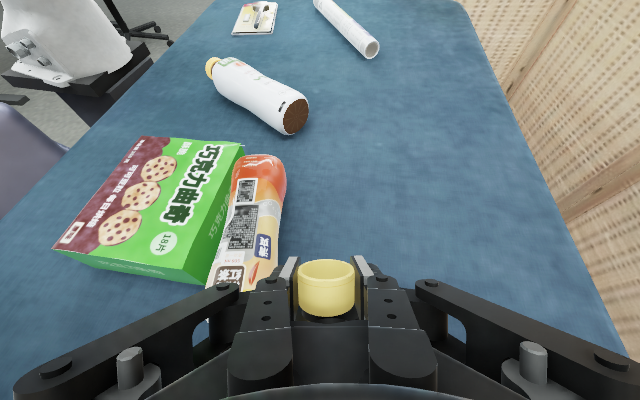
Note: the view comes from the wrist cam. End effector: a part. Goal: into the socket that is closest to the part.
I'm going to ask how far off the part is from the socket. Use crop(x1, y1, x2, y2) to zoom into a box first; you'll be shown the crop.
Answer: crop(260, 230, 380, 350)
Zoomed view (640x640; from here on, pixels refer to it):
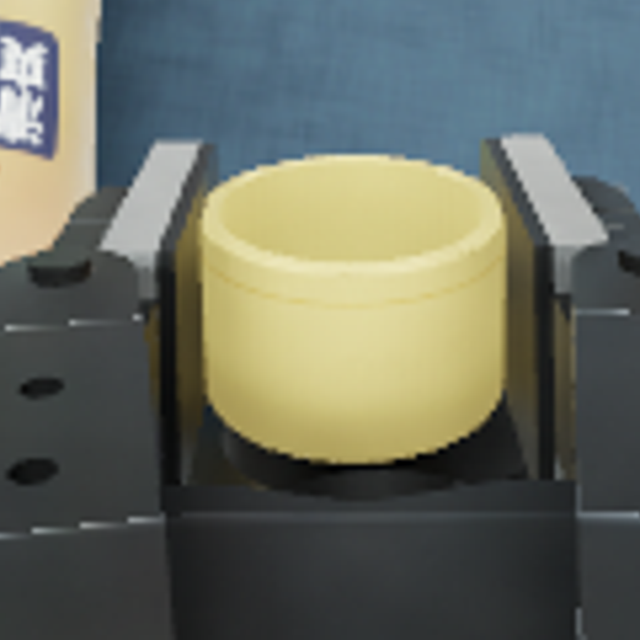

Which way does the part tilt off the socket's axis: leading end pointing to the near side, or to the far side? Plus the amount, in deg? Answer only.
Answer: Far side, 6°

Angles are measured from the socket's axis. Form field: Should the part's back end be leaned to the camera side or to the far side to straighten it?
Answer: The back end should be leaned 6° to the far side.

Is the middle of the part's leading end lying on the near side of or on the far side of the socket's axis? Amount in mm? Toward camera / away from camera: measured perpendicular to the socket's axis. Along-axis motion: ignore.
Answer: Far side, 1.6 mm

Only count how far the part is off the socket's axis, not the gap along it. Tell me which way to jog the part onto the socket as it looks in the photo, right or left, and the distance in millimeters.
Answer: Right, 2.3 millimeters

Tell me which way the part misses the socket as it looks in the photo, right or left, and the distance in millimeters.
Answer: Left, 2.3 millimeters
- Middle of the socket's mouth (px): (378, 431)
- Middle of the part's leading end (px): (354, 384)
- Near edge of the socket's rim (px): (381, 509)
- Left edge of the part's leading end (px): (206, 384)
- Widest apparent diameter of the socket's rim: 313 px
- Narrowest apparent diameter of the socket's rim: 139 px
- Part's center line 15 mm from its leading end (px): (351, 242)
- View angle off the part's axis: 62°
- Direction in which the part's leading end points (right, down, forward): [0.02, 0.99, 0.10]
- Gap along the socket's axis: 4.1 mm
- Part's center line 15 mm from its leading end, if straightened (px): (350, 236)
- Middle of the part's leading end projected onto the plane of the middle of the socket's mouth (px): (355, 424)
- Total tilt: 6°
